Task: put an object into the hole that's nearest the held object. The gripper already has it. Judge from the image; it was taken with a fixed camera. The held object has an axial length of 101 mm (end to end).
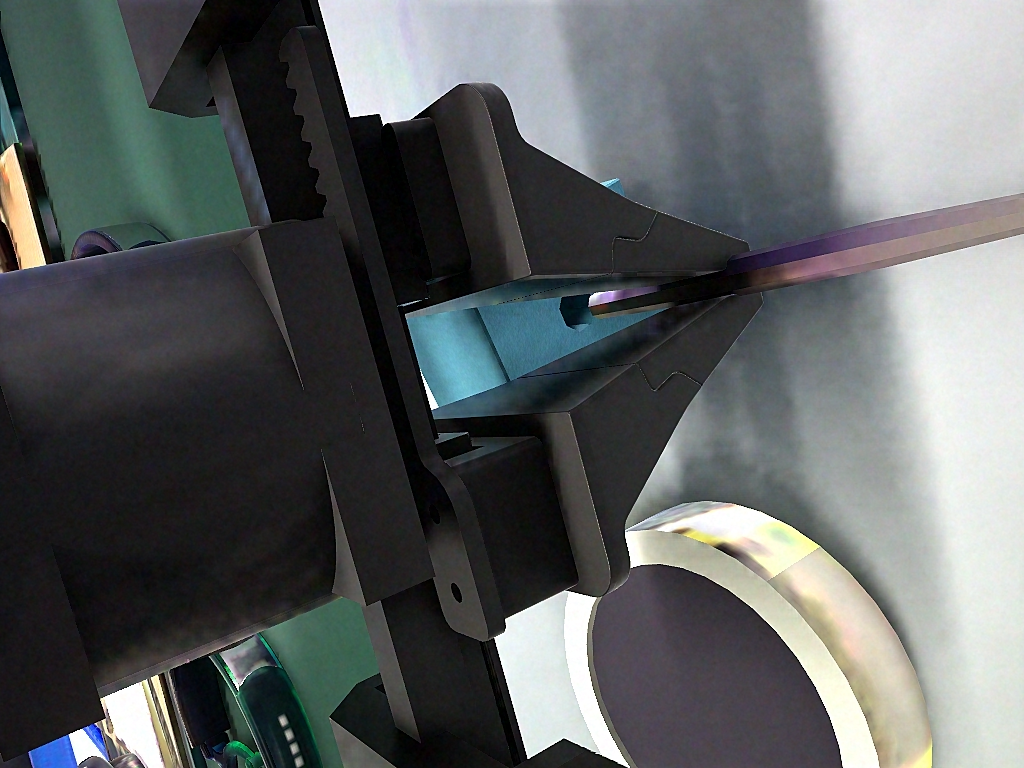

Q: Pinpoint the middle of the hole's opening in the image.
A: x=577, y=307
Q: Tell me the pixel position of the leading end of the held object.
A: x=597, y=305
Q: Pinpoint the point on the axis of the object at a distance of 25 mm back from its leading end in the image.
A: x=683, y=287
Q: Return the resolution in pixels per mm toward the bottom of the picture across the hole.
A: 4.3
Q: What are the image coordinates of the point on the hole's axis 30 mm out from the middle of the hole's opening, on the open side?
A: x=677, y=294
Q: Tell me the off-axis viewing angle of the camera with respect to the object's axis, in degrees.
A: 46
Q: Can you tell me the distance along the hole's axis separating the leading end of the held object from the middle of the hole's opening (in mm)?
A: 6.8
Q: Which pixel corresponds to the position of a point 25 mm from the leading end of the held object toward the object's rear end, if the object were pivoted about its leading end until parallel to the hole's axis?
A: x=683, y=294
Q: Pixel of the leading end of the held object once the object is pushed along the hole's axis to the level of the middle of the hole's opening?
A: x=577, y=308
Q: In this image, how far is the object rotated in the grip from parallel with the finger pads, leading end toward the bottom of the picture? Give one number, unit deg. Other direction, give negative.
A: -1
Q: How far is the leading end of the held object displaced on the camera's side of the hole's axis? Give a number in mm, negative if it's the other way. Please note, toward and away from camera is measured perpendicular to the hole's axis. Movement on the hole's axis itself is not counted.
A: 0.2
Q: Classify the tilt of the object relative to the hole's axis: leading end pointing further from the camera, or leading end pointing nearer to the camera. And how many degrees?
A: 1° nearer
